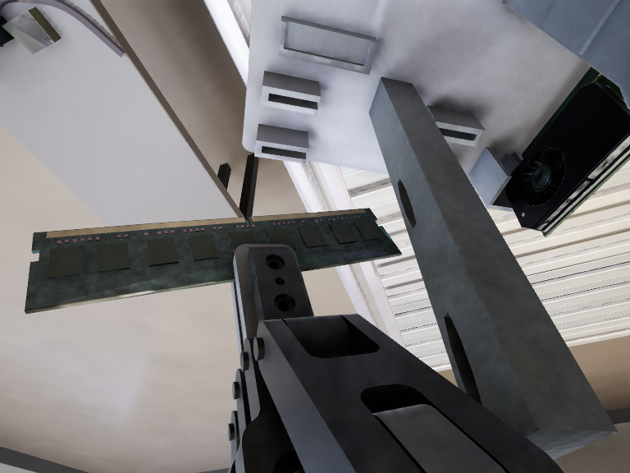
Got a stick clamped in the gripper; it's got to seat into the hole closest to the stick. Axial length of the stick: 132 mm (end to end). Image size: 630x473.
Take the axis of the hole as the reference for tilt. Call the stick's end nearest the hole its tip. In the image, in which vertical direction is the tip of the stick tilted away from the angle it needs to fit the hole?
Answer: Up

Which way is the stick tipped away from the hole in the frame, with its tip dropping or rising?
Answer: rising

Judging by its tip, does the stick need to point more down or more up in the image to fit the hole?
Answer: down

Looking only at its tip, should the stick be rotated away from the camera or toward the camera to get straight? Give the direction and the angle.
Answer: Toward the camera, 18.2°

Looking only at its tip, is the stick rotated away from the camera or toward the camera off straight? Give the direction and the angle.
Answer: Away from the camera, 18.2°

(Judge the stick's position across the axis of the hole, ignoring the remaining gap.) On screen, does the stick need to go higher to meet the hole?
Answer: Yes
